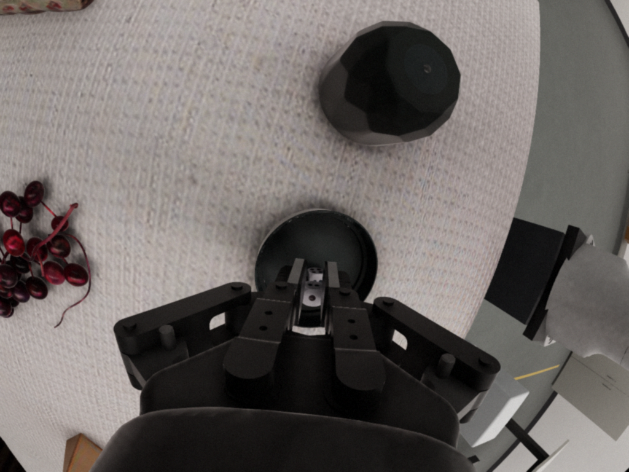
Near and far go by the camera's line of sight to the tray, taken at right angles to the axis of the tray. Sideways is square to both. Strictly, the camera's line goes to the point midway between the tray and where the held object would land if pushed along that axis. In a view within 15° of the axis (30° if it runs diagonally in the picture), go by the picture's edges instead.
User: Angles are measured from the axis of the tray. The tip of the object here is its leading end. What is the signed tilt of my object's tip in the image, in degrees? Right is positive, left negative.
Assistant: 15°
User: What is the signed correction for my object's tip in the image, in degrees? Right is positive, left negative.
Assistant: -15°
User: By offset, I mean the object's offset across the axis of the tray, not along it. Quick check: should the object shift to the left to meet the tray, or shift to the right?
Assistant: It should shift to the right.
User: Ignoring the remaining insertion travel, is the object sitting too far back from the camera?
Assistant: Yes.
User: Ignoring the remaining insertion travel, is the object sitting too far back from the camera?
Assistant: Yes.
